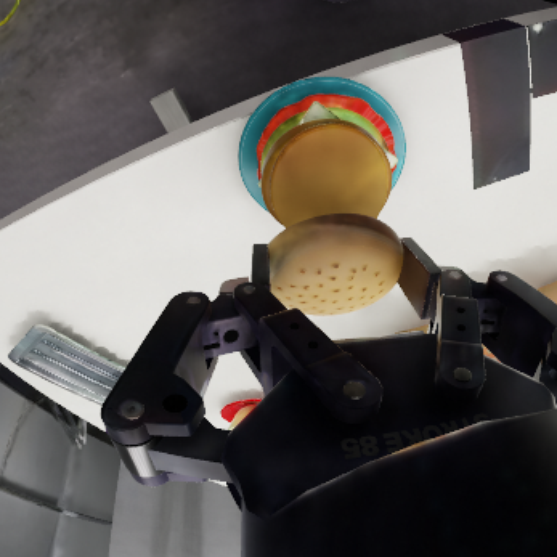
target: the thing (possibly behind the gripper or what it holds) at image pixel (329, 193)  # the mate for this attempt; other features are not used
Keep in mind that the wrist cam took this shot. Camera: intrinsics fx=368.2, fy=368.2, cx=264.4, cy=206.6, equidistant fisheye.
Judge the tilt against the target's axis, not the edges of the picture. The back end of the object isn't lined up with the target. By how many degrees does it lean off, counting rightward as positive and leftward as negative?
-2°
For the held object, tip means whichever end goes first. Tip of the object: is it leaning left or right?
Right.
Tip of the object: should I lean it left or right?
Left.
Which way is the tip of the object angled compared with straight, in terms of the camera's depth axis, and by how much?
Toward the camera, 10°
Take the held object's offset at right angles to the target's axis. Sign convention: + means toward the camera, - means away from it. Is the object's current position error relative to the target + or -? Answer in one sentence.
The error is -.
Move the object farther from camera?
No
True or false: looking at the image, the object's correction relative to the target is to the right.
True
